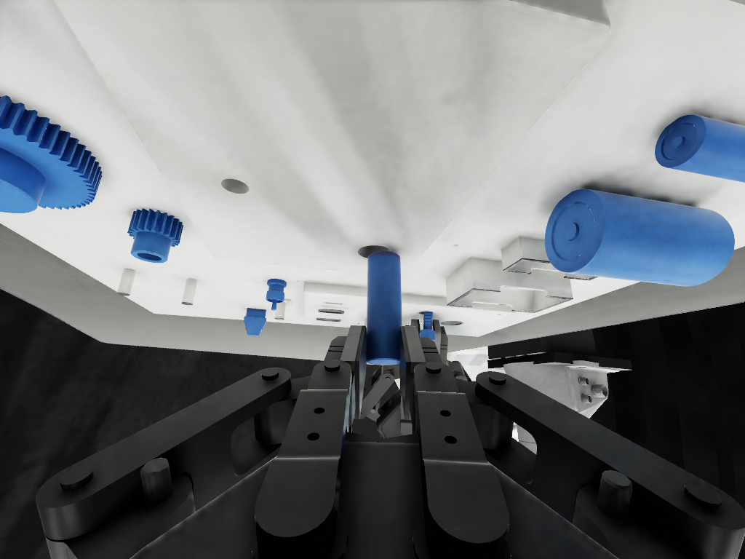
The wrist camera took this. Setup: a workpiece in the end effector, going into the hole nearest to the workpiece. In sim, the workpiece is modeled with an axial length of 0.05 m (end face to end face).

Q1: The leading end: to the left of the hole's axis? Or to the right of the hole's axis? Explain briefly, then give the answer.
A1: Leading end at (384, 257), hole at (375, 252)
Gap along the axis ≈ 2.7 mm
Pushed straight in, it lands at (384, 252)
Its miss has a component of 9.1 px to the right
Scale that way ≈ 2.04 px/mm
Offset = 9.1 / 2.04 = 4.5 mm
So: right
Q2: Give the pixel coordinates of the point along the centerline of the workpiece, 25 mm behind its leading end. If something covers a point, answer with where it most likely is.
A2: (383, 306)
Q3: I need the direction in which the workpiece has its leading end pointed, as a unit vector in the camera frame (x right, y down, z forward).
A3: [0.01, -0.93, 0.37]
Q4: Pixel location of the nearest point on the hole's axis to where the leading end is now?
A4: (374, 258)
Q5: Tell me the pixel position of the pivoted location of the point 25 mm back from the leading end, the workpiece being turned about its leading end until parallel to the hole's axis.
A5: (382, 307)
